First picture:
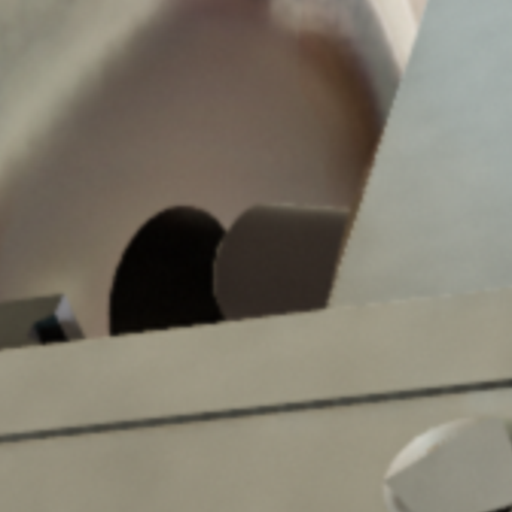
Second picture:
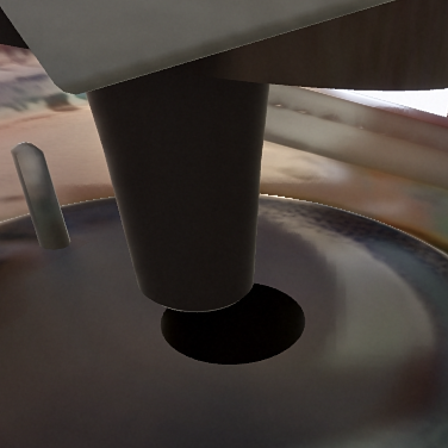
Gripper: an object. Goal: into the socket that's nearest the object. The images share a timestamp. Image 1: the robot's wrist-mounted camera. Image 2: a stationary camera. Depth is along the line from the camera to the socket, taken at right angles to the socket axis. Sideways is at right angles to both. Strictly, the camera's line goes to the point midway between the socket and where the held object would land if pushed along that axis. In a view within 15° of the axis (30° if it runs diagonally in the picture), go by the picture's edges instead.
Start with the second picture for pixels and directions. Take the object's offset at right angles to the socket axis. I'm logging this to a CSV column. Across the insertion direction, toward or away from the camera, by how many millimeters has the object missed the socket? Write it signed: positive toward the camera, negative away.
2.2

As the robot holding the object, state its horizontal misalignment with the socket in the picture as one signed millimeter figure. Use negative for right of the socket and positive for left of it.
+4.9 mm

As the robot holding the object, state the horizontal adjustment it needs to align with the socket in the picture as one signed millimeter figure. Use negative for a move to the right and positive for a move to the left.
-4.9 mm

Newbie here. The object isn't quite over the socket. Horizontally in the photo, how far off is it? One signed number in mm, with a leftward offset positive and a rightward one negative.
+4.9 mm
